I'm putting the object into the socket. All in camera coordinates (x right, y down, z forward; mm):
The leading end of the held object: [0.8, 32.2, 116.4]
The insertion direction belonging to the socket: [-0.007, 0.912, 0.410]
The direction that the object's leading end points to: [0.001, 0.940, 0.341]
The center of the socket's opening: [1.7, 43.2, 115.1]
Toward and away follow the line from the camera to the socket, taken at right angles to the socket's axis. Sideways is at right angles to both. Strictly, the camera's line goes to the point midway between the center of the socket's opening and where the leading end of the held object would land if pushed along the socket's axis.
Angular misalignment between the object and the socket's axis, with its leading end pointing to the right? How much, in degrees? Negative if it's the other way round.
+1
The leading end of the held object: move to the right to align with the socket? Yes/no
yes
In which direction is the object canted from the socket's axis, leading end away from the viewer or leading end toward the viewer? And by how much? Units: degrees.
toward, 4 degrees
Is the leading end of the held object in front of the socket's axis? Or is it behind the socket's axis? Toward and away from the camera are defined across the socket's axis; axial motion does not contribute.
behind
